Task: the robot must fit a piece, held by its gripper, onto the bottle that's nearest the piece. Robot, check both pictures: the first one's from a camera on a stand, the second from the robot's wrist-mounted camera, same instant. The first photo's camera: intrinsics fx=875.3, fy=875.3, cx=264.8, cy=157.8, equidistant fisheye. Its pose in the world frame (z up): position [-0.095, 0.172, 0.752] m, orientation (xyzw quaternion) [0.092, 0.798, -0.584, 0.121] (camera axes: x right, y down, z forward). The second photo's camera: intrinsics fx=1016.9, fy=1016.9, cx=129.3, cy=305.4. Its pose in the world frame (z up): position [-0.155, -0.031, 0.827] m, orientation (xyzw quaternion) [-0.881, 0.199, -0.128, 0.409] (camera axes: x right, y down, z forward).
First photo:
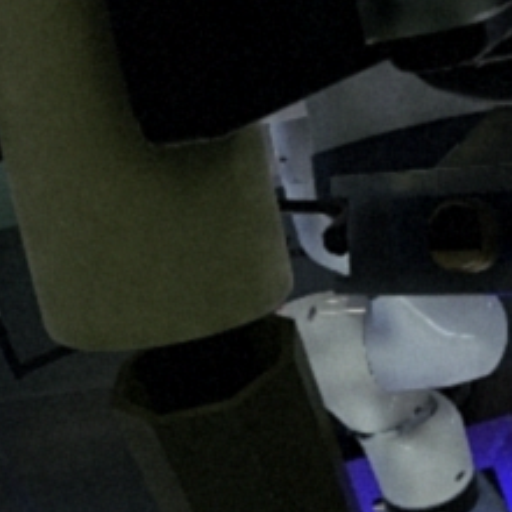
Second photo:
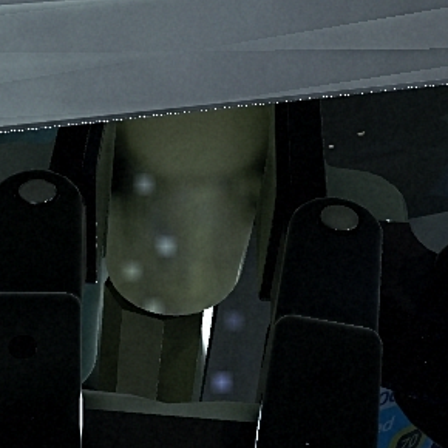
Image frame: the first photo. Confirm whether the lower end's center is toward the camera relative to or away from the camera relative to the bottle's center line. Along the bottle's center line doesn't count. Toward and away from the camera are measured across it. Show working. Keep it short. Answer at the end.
The first photo: lower end at (171, 313), bottle at (202, 360)
The second photo: lower end at (173, 263), bottle at (160, 284)
Let g be the gap along the axis, d the offset away from the first photo's camera, and s the offset to the right in the first photo
s ≈ -1.1 mm
In the first photo it looks 5.5 mm out along the axis: 0.88 g + 0.47 d = 5.5
In the second photo it looks 4.0 mm out along the axis: 0.79 g - 0.42 d - 0.45 s = 4.0
Solving: g = 5.3 mm, d = 1.7 mm
Answer: Away
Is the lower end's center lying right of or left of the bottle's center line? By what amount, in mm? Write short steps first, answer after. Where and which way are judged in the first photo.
Lower end at (171, 313), bottle at (202, 360)
Gap along the axis ≈ 5.4 mm
Pushed straight on, it lands at (189, 357)
Its miss has a component of 11.2 px left
Scale that way ≈ 9.8 px/mm
Offset = 11.2 / 9.8 = 1.1 mm
Answer: Left, 1.1 mm
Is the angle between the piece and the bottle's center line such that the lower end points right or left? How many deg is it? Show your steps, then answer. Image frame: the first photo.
Lower end at (171, 313)
20 mm back along its center line: (133, 116)
If it were straight, that would be at (100, 130)
The difference has a component of 35.8 px right
At about 10.48 px/mm, that's 35.8 / 10.48 = 3.4 mm
Its tail end leans asin(3.4 / 20) = 10° that way, so its lower end points left
Answer: Left, 10°
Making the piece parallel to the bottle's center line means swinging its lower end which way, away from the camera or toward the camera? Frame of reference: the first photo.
Away
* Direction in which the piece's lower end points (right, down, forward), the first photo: [0.17, 0.98, 0.10]
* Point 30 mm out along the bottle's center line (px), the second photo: (175, 143)
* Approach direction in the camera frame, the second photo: [-0.06, 0.77, 0.63]
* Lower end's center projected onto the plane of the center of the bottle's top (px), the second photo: (170, 286)
